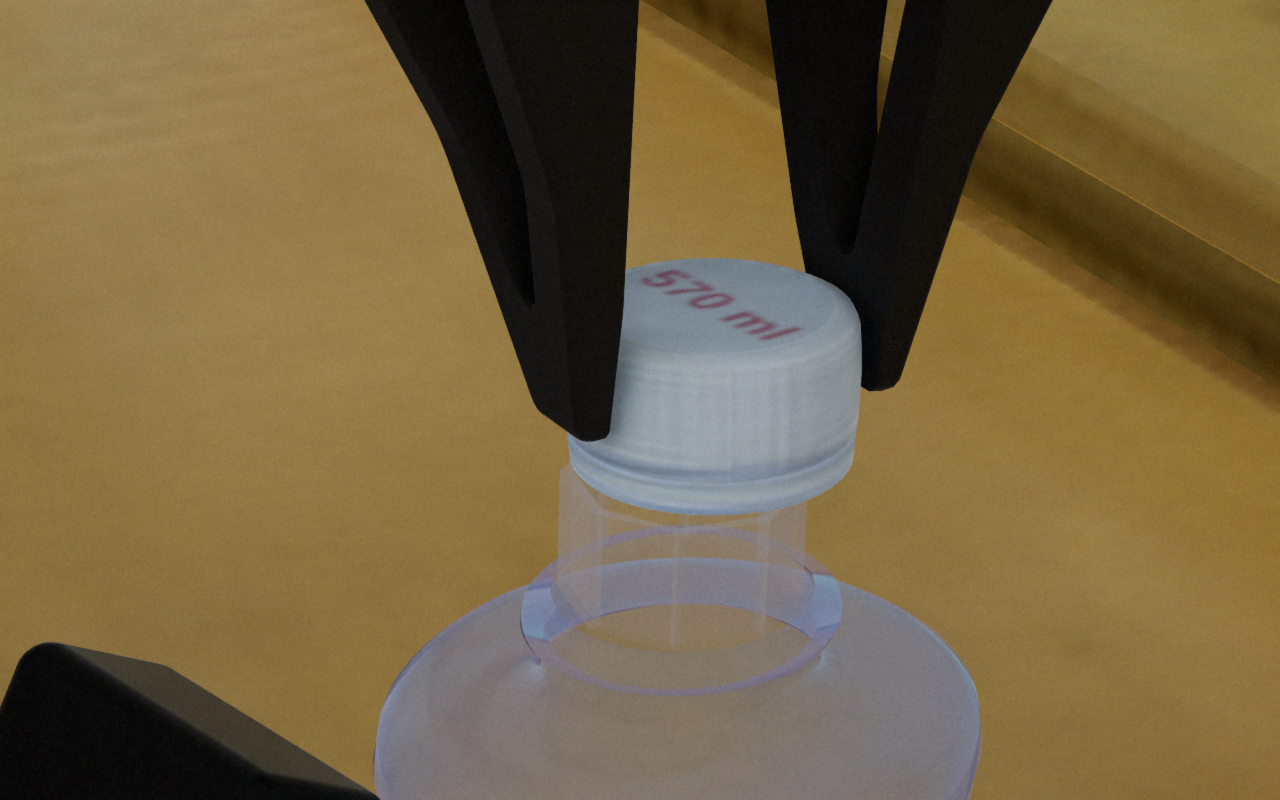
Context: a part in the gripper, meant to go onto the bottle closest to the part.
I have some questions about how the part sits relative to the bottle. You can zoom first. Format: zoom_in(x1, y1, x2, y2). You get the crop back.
zoom_in(390, 230, 920, 760)
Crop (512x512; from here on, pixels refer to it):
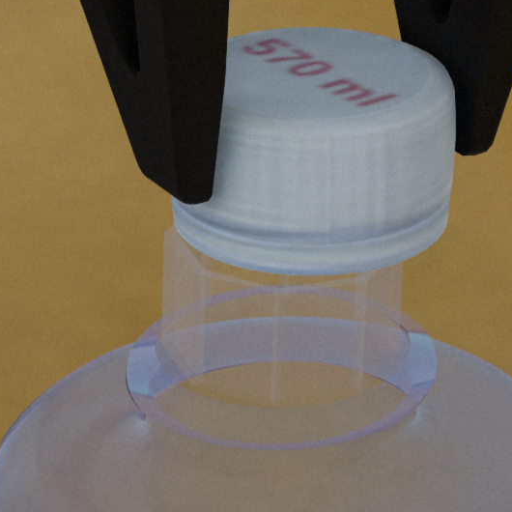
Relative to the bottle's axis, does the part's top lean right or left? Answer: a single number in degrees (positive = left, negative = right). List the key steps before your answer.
Lower end at (310, 221)
10 mm back along its center line: (310, 141)
If it were straight, that would be at (312, 144)
The difference has a component of 2.2 px left
At about 8.66 px/mm, that's 2.2 / 8.66 = 0.3 mm
Its top leans asin(0.3 / 10) = 2° that way, so its lower end points right
Answer: 2
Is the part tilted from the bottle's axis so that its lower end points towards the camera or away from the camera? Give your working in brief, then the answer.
Lower end at (310, 221)
10 mm back along its center line: (310, 141)
If it were straight, that would be at (312, 144)
The difference has a component of 2.3 px away from the camera
At about 3.83 px/mm, that's 2.3 / 3.83 = 0.6 mm
Its top leans asin(0.6 / 10) = 3° that way, so its lower end points towards the camera
Answer: towards
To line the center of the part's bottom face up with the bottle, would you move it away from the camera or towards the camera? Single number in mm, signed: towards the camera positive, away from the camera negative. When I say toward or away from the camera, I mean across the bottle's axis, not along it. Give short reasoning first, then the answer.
Lower end at (310, 221), bottle at (284, 237)
Gap along the axis ≈ 1.9 mm
Pushed straight on, it lands at (309, 235)
Its miss has a component of 2.1 px away from the camera
Scale that way ≈ 3.94 px/mm
Offset = 2.1 / 3.94 = 0.5 mm
Answer: 0.5
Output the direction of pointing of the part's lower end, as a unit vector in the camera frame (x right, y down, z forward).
[0.00, 0.92, 0.39]
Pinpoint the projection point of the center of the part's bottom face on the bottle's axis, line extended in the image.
(284, 222)
